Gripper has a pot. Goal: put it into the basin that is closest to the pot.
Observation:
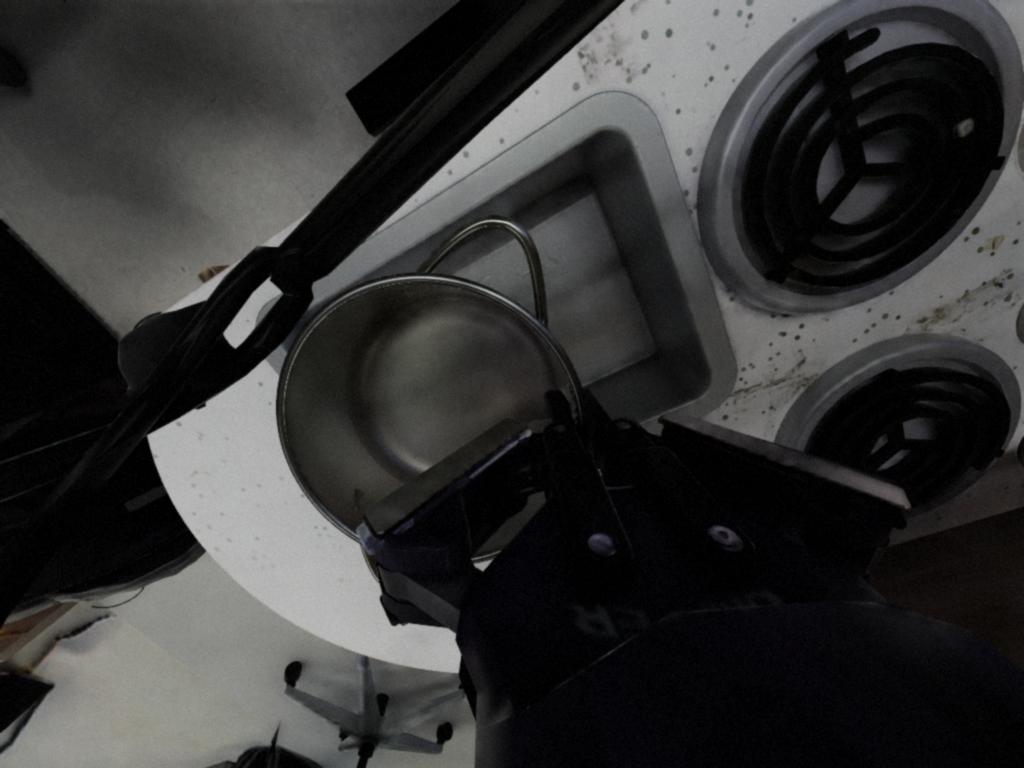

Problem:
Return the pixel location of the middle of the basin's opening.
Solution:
(496, 362)
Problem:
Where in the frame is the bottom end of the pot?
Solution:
(457, 394)
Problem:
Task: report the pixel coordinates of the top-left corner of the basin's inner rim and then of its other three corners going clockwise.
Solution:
(267, 333), (624, 113), (719, 390), (416, 518)
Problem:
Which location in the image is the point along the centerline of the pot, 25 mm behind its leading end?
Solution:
(449, 408)
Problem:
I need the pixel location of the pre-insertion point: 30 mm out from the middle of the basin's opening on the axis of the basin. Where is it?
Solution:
(492, 380)
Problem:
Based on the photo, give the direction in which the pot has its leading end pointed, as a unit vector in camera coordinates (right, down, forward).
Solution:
[0.03, -0.26, 0.97]
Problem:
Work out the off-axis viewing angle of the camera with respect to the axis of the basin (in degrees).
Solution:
19
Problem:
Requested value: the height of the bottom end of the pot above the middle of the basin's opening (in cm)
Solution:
1.62
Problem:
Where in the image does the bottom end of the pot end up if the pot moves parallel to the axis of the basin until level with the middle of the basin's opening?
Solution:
(462, 383)
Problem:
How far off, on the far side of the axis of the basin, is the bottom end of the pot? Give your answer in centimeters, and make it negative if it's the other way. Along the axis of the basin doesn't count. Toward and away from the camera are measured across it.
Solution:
2.09
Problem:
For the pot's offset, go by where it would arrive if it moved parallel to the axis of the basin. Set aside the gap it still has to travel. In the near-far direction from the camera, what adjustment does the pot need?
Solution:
Move it nearer the camera.
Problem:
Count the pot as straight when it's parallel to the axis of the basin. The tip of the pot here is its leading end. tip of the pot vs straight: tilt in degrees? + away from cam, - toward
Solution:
+7°
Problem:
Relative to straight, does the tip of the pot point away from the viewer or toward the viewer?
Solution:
away
